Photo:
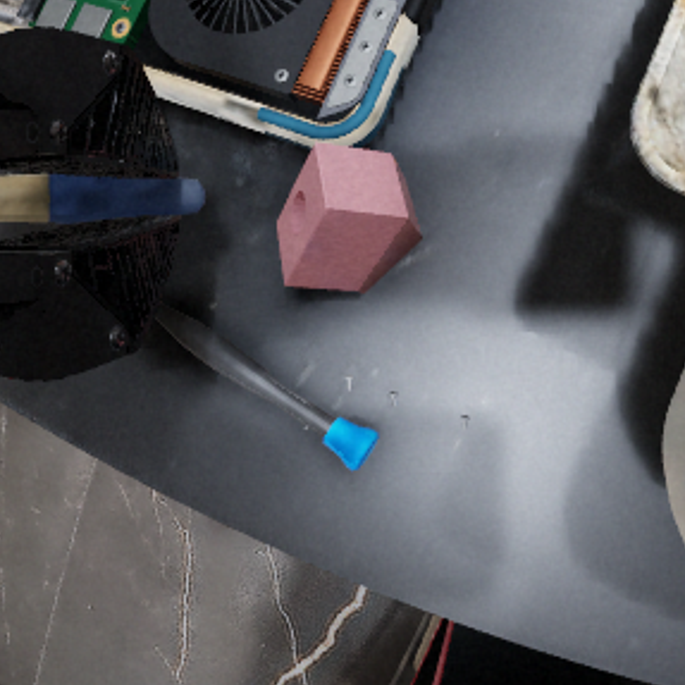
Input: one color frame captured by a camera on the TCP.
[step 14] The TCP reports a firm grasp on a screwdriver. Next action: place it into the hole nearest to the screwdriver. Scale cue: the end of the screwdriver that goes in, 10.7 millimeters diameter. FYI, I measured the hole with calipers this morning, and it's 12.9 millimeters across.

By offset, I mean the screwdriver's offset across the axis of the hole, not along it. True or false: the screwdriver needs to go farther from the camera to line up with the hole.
False
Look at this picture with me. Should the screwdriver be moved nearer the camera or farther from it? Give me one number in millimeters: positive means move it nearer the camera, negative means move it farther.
+8.3 mm
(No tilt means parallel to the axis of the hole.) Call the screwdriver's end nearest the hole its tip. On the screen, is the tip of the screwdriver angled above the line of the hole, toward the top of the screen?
Yes
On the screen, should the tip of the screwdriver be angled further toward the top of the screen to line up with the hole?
No
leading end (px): (203, 196)
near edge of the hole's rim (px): (305, 214)
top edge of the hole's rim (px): (300, 190)
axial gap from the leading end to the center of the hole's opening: 26.0 mm
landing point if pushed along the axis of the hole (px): (290, 205)
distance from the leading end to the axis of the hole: 8.5 mm
